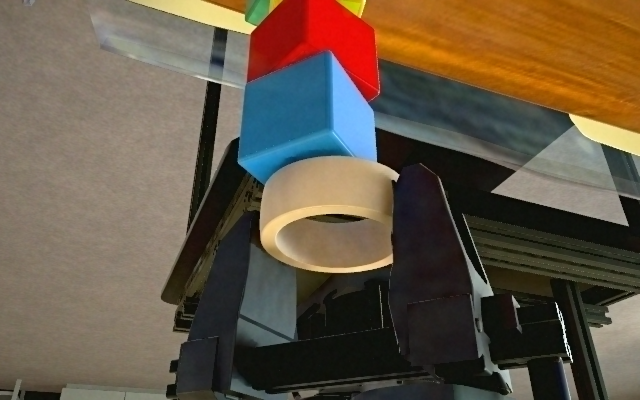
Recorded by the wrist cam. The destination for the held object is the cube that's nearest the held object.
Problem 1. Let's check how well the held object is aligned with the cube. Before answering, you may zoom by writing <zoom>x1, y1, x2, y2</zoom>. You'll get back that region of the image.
<zoom>190, 30, 490, 330</zoom>
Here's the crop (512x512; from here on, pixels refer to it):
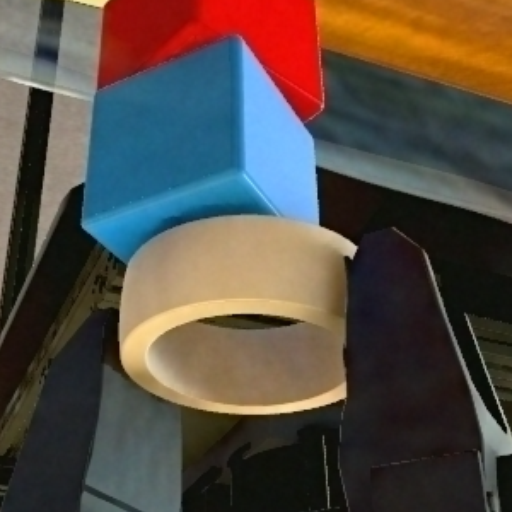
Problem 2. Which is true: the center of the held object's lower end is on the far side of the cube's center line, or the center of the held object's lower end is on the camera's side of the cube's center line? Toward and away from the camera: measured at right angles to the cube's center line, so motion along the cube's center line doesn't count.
far side
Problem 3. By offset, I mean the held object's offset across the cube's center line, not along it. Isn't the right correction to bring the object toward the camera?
Yes
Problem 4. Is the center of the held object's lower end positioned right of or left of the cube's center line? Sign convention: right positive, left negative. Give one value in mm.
7.1
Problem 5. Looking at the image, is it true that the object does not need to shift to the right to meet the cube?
Yes
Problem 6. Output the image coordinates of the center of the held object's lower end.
[249, 283]
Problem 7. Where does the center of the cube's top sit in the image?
[205, 250]
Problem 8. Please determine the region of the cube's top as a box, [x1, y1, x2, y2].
[76, 171, 325, 313]
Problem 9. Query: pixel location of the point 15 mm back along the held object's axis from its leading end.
[250, 365]
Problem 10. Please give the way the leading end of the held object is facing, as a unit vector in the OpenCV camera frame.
[0.01, -0.86, 0.51]
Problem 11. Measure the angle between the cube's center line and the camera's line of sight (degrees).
57°
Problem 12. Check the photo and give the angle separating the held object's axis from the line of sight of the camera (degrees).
59°
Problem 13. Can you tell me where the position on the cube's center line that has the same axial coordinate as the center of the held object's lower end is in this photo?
[205, 264]
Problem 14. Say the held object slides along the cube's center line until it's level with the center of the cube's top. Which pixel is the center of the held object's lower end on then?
[249, 269]
